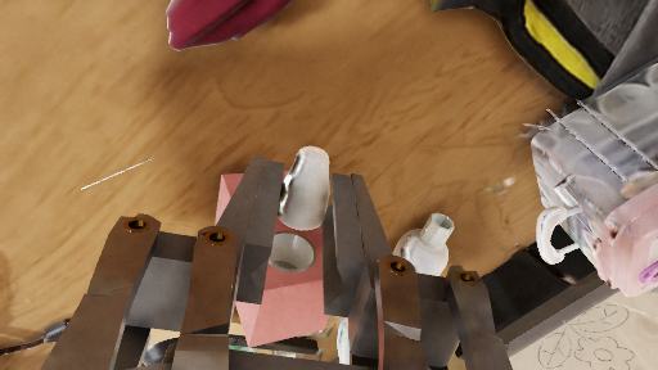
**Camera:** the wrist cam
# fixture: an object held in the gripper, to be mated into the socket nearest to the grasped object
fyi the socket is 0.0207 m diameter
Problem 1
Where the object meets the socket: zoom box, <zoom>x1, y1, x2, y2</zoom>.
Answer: <zoom>210, 110, 410, 310</zoom>
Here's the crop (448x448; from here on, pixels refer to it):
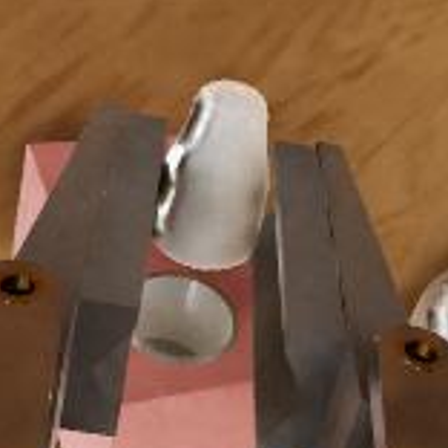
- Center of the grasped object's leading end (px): (200, 240)
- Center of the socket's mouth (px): (178, 316)
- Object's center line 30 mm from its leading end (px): (238, 94)
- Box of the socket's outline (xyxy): [123, 276, 232, 358]
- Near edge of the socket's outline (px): (166, 357)
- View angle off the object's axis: 55°
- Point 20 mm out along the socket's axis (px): (201, 238)
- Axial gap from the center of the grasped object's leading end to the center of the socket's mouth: 16.5 mm
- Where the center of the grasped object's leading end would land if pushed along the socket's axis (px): (181, 303)
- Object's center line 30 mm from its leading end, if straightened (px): (240, 105)
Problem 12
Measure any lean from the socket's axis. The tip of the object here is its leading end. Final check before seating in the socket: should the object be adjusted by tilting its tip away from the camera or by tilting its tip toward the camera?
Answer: It should be adjusted by tilting its tip 6° away from the camera.
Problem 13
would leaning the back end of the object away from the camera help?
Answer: no
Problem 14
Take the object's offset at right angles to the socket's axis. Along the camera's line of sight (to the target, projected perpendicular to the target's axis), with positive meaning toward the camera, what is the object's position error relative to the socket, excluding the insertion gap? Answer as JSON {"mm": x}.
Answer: {"mm": -3.3}
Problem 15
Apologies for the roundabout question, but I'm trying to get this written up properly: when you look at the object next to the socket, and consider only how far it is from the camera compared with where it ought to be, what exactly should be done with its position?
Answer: Move it closer to the camera
